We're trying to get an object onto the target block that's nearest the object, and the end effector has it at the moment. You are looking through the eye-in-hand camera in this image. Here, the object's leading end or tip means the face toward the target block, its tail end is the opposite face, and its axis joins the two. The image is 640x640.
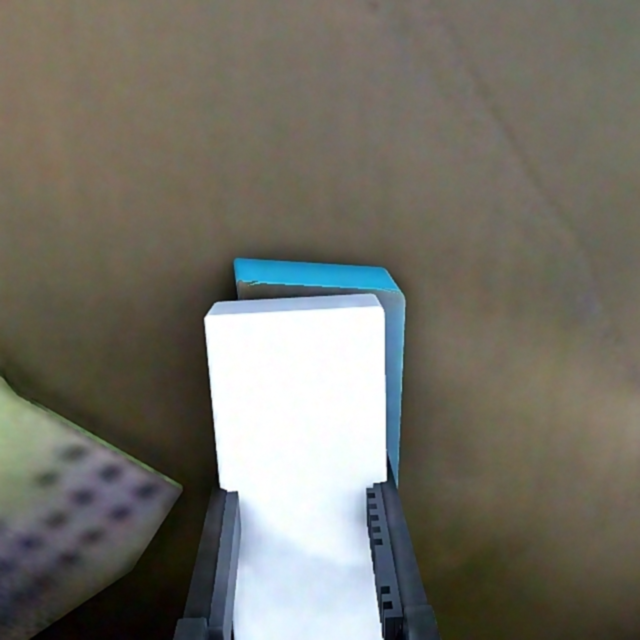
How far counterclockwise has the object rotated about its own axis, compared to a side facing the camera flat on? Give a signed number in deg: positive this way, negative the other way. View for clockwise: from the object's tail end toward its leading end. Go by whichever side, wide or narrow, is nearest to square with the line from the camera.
+3
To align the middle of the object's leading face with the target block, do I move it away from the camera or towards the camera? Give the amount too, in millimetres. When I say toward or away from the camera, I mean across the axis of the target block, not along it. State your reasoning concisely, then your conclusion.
Leading end at [305, 470], target block at [328, 434]
Gap along the axis ≈ 16.8 mm
Pushed straight on, it lands at [297, 436]
Its miss has a component of 6.5 px towards the camera
Scale that way ≈ 2.46 px/mm
Offset = 6.5 / 2.46 = 2.6 mm
Answer: Away, 2.6 mm
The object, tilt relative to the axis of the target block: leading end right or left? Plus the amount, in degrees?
Right, 5°
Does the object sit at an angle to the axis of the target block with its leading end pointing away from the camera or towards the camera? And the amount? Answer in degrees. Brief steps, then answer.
If it were straight, the object would be seen about 41° from end-on
It's seen about 26° from end-on
Its tail end leans 41 - 26 = 15° towards the camera, so its leading end points away from the camera
Answer: Away, 15°
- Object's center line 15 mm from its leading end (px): [305, 495]
